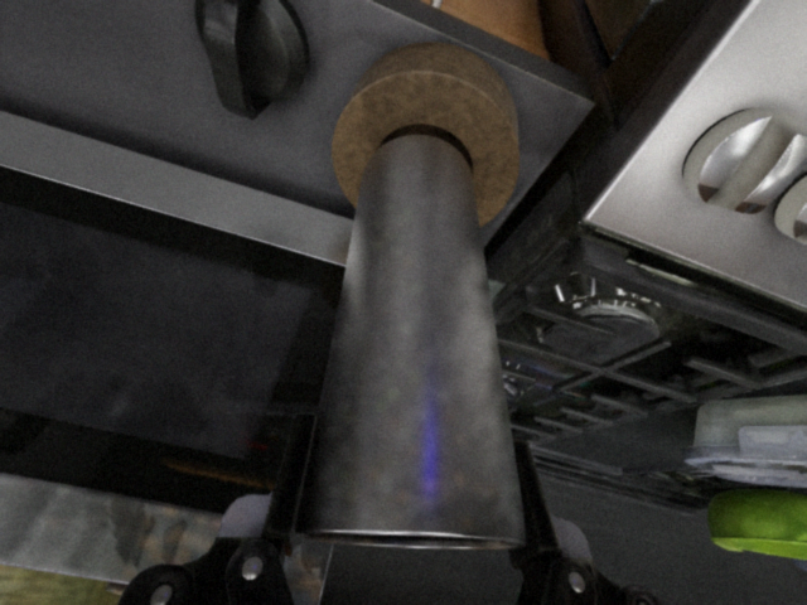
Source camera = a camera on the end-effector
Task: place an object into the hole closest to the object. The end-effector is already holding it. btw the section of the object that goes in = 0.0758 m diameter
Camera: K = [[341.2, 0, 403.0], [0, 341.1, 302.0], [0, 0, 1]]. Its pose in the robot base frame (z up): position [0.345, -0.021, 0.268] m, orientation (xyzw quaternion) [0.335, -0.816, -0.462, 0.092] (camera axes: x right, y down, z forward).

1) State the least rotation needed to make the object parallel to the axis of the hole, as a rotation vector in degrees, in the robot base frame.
[-7, 3, 0]

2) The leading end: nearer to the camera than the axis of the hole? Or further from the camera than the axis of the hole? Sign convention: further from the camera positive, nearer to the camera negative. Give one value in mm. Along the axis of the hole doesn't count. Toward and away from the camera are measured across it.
-10.1

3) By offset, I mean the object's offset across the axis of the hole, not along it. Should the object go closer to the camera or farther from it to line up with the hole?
Farther

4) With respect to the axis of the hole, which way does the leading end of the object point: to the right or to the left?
Left

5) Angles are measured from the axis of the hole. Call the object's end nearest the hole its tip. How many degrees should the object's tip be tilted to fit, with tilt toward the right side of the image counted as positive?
7°

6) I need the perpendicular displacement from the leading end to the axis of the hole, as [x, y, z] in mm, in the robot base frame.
[-6.8, 7.7, 0.0]

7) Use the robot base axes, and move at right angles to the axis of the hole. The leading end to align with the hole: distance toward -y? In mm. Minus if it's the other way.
-7.7

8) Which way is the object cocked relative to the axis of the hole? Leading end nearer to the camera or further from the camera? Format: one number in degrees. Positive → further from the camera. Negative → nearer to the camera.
4

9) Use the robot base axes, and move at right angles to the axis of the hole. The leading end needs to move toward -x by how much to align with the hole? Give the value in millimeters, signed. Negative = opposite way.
6.8

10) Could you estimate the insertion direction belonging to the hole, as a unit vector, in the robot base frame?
[0.00, 0.00, -1.00]

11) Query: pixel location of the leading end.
[416, 188]

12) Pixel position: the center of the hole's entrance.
[422, 174]

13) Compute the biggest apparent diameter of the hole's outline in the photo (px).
102 px

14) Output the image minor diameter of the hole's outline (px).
90 px

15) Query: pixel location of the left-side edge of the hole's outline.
[372, 163]

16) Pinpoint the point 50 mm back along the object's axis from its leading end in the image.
[415, 238]

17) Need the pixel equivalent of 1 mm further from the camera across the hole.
1.2

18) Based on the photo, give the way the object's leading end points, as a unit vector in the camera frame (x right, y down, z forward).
[0.04, -0.79, 0.61]

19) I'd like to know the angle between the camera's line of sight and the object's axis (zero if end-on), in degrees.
34°

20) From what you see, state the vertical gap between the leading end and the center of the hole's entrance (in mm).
29.9 mm

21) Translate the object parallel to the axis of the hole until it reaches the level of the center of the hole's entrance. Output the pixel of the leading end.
[422, 162]
